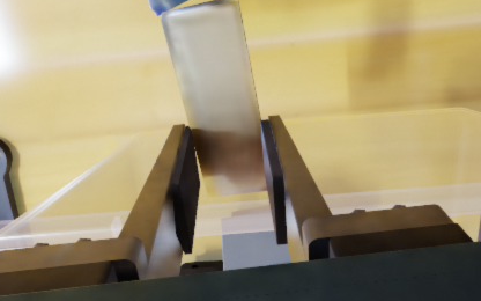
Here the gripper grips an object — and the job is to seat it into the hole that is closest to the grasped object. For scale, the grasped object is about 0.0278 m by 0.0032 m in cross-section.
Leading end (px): [241, 192]
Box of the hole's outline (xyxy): [236, 260, 294, 284]
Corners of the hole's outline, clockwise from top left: [236, 270], [292, 260], [294, 274], [237, 284]
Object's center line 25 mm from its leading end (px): [232, 151]
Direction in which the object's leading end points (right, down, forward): [0.11, 0.74, 0.66]
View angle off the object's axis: 38°
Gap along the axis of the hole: 78.3 mm
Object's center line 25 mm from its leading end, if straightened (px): [228, 156]
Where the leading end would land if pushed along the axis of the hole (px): [268, 265]
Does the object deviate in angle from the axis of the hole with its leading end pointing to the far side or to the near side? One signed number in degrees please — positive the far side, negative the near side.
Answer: -4
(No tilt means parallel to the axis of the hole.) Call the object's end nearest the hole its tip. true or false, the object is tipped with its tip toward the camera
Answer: true
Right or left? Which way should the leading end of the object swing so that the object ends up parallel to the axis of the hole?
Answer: Right
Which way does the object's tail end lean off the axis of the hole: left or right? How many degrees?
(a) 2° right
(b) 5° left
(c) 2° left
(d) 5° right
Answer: d
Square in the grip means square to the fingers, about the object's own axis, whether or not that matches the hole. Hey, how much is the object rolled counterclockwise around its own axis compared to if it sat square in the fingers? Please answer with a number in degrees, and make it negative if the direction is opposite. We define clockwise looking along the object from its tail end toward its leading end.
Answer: 0
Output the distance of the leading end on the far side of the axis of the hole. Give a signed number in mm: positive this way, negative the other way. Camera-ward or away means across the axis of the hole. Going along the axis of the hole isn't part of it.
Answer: 2.7
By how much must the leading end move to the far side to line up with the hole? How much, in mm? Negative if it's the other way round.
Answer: -2.7
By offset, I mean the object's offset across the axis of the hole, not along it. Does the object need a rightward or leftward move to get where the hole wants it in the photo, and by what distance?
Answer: Leftward, 3.1 mm
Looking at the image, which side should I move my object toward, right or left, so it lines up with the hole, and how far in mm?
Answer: Left, 3.1 mm
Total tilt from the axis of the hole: 6°
